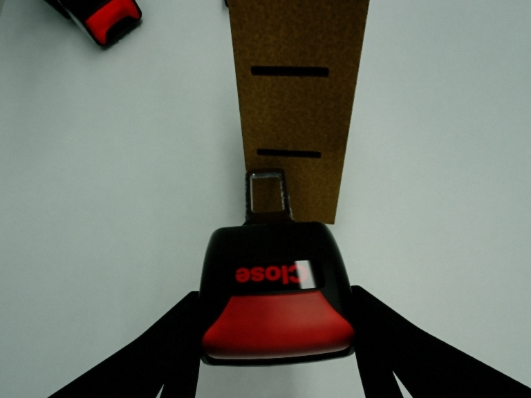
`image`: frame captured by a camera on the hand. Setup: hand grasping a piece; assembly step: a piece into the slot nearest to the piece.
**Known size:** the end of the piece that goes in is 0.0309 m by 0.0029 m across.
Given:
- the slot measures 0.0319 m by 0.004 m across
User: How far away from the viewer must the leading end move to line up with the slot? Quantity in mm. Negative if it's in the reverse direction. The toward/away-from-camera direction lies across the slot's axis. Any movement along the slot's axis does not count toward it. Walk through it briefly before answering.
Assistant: Leading end at [265, 169], slot at [288, 153]
Gap along the axis ≈ 10.1 mm
Pushed straight in, it lands at [267, 157]
Its miss has a component of 7.2 px away from the viewer
Scale that way ≈ 1.58 px/mm
Offset = 7.2 / 1.58 = 4.6 mm
Final answer: -4.6
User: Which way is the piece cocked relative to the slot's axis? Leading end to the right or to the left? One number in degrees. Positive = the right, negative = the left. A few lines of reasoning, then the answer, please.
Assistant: Leading end at [265, 169]
50 mm back along its center line: [271, 256]
If it were straight, that would be at [246, 253]
The difference has a component of 25.0 px to the right
At about 2.6 px/mm, that's 25.0 / 2.6 = 9.6 mm
Its tail end leans asin(9.6 / 50) = 11° that way, so its leading end points to the left
Final answer: -11
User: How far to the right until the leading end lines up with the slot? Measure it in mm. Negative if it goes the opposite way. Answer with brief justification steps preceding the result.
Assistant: Leading end at [265, 169], slot at [288, 153]
Gap along the axis ≈ 10.1 mm
Pushed straight in, it lands at [267, 157]
Its miss has a component of 19.7 px to the left
Scale that way ≈ 1.98 px/mm
Offset = 19.7 / 1.98 = 9.9 mm
Final answer: +9.9
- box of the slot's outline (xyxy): [256, 148, 320, 158]
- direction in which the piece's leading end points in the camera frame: [-0.05, -0.73, 0.68]
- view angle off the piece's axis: 42°
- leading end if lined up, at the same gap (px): [286, 166]
